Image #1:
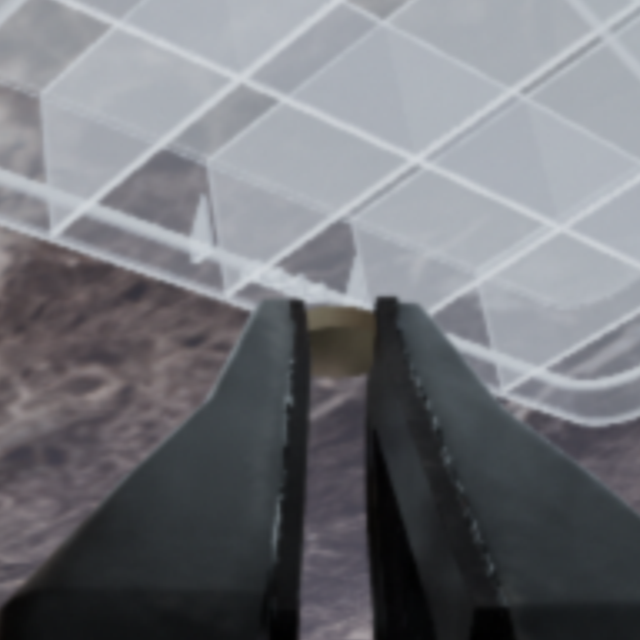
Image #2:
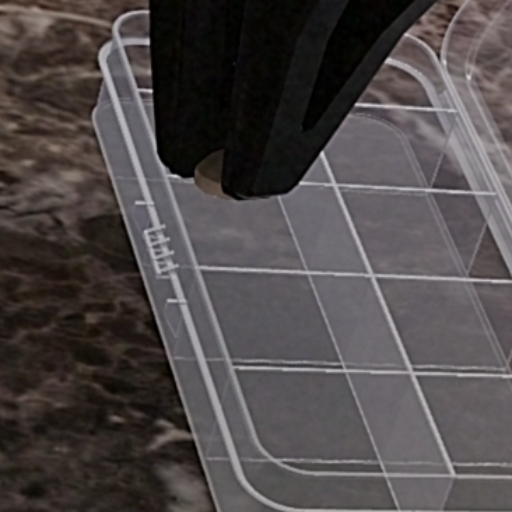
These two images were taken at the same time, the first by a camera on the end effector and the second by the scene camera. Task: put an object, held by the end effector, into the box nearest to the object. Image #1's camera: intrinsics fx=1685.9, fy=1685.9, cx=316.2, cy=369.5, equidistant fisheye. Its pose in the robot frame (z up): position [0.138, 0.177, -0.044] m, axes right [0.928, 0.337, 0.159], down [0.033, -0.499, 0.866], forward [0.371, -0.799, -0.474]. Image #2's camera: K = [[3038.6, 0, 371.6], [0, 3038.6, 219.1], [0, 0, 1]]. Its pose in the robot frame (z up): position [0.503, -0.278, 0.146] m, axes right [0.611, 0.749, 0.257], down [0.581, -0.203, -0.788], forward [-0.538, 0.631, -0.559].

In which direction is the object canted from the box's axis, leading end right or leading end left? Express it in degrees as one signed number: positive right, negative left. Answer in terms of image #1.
9
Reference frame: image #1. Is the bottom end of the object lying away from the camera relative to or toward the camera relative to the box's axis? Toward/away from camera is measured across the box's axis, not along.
away
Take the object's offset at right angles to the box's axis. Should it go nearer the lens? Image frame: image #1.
Yes
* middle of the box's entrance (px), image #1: (394, 262)
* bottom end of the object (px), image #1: (337, 320)
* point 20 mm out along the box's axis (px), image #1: (426, 414)
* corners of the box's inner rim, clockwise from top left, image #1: (230, 296), (416, 163), (557, 229), (374, 346)
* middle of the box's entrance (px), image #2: (267, 225)
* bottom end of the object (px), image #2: (228, 189)
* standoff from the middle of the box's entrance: 4.8 mm
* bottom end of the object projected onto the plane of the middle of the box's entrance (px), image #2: (221, 211)
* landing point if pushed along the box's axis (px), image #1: (330, 285)
